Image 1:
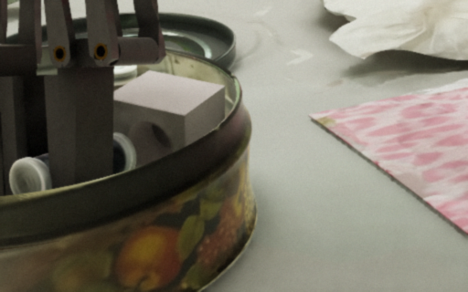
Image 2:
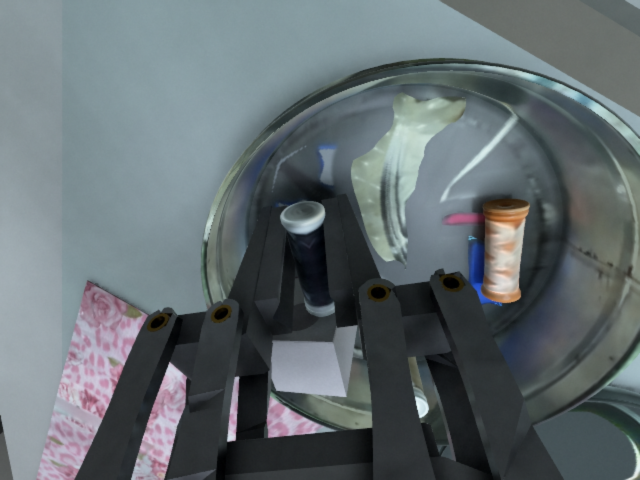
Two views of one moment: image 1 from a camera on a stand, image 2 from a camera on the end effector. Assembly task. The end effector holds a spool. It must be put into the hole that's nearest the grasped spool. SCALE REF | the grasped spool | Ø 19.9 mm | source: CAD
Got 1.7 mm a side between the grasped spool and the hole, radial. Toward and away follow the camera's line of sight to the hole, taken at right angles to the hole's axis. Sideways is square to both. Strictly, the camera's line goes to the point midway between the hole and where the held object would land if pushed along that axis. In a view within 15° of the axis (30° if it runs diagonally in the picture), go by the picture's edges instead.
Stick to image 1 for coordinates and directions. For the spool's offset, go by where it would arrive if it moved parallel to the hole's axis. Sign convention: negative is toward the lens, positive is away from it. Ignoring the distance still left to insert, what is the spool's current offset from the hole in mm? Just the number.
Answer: 13.5
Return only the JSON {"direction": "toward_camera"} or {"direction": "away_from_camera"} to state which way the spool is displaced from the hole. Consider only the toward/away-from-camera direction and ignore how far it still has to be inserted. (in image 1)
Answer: {"direction": "away_from_camera"}
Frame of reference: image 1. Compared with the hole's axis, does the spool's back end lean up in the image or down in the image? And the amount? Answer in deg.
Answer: Up, 12°
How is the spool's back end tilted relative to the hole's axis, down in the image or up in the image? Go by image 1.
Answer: Up
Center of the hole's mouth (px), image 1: (149, 145)
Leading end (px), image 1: (119, 154)
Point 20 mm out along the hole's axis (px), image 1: (124, 163)
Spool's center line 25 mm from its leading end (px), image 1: (82, 165)
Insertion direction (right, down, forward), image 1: [0.44, -0.39, 0.81]
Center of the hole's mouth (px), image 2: (300, 315)
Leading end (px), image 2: (323, 302)
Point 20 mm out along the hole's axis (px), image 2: (291, 285)
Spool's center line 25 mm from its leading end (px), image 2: (315, 269)
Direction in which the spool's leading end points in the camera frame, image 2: [0.17, 0.81, 0.57]
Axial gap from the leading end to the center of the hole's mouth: 4.6 mm
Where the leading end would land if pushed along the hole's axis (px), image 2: (324, 309)
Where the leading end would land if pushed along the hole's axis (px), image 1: (124, 150)
